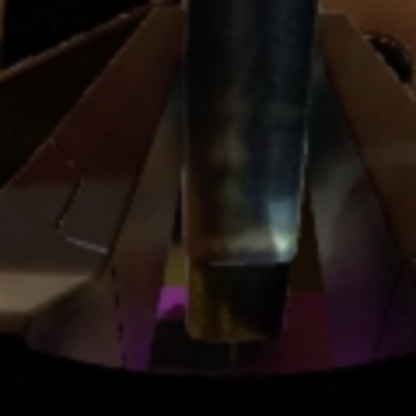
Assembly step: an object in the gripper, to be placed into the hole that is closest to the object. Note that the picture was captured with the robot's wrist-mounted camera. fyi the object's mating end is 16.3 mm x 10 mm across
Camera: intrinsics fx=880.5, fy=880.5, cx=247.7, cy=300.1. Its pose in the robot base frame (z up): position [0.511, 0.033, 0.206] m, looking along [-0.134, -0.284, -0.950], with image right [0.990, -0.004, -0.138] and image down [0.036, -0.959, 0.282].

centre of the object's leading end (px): (234, 325)
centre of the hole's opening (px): (182, 343)
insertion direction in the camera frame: [-0.04, 0.77, 0.64]
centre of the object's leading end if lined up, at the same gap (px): (182, 333)
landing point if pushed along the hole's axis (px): (234, 336)
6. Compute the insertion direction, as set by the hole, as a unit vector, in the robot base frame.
[-0.10, -0.92, -0.38]
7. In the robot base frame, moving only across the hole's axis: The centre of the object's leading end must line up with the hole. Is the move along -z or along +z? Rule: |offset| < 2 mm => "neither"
+z
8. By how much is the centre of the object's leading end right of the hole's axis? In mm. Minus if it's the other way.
9
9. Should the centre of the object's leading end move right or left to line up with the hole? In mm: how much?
9 mm left
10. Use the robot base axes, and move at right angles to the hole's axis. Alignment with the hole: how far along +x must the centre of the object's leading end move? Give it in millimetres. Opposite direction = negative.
-8
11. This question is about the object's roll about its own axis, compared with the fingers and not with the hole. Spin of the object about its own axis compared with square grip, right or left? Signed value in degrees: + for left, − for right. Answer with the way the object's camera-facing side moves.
-3.2
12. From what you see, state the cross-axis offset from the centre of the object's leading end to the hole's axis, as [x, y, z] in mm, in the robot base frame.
[-8.4, -0.5, 3.4]
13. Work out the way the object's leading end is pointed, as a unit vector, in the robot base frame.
[-0.10, -0.93, -0.36]
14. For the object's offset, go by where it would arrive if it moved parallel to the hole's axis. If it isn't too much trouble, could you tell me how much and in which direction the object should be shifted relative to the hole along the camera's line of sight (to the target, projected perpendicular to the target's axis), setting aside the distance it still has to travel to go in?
2 mm toward the camera
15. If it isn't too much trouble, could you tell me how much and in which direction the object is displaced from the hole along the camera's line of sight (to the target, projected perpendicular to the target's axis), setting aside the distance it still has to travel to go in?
2 mm away from the camera
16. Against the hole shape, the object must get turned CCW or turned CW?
CW
